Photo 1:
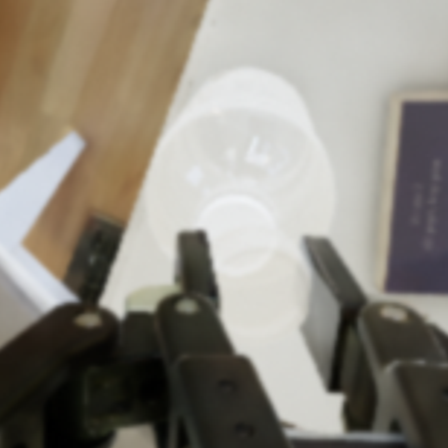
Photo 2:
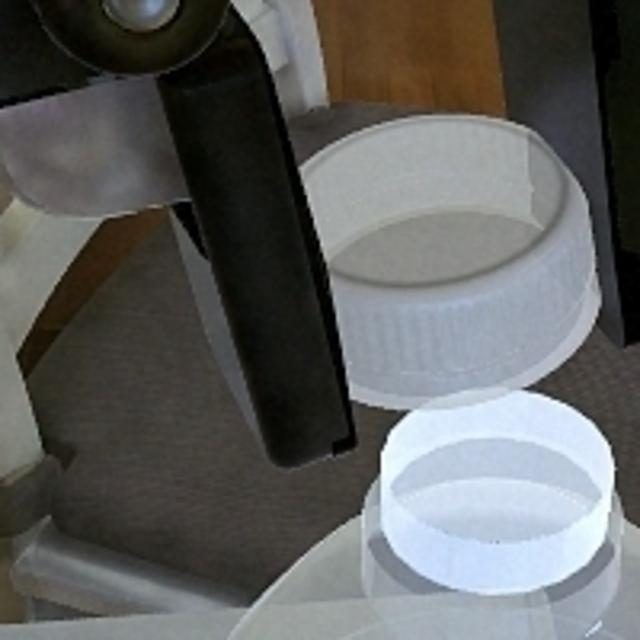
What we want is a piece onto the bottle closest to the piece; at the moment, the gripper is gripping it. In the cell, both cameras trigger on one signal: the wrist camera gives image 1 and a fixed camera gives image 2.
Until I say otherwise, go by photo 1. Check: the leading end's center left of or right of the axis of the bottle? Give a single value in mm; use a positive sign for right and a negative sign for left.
4.4
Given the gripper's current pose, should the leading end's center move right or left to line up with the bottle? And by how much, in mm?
4.4 mm left
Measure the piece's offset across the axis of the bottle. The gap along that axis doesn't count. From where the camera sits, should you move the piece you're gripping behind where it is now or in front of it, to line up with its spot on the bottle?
In front
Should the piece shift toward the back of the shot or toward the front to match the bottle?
Toward the front
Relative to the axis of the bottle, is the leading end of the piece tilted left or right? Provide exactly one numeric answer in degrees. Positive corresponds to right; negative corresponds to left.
-10
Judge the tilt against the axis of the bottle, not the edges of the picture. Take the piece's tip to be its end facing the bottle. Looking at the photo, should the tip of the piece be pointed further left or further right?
It should be pointed further right.
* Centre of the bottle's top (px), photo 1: x=235, y=239
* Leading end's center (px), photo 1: x=250, y=277
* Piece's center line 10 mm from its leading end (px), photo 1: x=257, y=293
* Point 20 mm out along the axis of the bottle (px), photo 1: x=232, y=266
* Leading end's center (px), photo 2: x=444, y=300
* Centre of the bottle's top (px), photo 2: x=498, y=460
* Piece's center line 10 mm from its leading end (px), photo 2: x=430, y=210
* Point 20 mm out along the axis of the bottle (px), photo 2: x=509, y=285
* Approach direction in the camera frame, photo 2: [-0.11, 0.83, 0.55]
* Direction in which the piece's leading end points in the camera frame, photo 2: [0.03, 0.77, 0.64]
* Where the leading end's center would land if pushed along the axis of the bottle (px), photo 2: x=439, y=447
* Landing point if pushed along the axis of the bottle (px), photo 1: x=250, y=253
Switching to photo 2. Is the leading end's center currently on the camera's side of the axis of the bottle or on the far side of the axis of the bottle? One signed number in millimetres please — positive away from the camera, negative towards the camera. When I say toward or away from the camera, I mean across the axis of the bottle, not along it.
1.4
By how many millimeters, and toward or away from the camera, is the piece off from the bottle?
1.4 mm away from the camera.
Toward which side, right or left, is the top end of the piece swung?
left
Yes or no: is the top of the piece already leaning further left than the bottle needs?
yes
